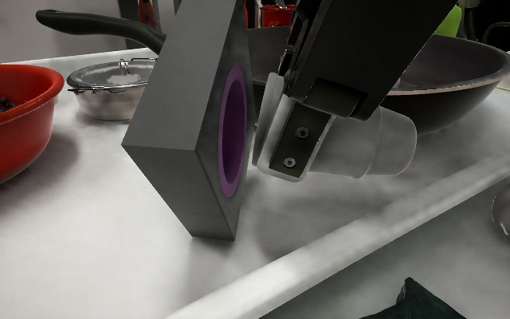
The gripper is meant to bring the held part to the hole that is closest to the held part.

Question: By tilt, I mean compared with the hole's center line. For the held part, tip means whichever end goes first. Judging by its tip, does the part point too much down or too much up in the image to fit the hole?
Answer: up
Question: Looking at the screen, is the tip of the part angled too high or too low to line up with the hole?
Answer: Too high
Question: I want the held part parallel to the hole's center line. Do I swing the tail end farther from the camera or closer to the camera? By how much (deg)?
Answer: 3.8° closer
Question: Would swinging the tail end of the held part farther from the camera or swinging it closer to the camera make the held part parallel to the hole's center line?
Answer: Closer
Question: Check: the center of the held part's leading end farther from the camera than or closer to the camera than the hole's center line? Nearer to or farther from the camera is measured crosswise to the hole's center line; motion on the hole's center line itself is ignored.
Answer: Farther
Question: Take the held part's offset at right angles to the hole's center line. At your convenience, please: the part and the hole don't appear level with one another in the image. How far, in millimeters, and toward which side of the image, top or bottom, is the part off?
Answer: Toward the top, 6.7 mm
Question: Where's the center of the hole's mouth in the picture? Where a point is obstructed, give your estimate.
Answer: (235, 132)
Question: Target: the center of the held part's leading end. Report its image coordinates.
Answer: (261, 119)
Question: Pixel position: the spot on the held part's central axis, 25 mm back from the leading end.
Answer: (311, 129)
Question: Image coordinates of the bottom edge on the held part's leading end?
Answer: (252, 165)
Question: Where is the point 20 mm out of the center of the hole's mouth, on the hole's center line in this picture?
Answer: (279, 135)
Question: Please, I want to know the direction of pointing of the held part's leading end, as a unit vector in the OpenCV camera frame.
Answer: [-0.98, -0.20, 0.05]
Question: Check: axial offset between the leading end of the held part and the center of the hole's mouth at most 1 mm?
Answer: No
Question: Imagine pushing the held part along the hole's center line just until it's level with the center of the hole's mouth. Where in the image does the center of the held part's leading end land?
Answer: (241, 118)
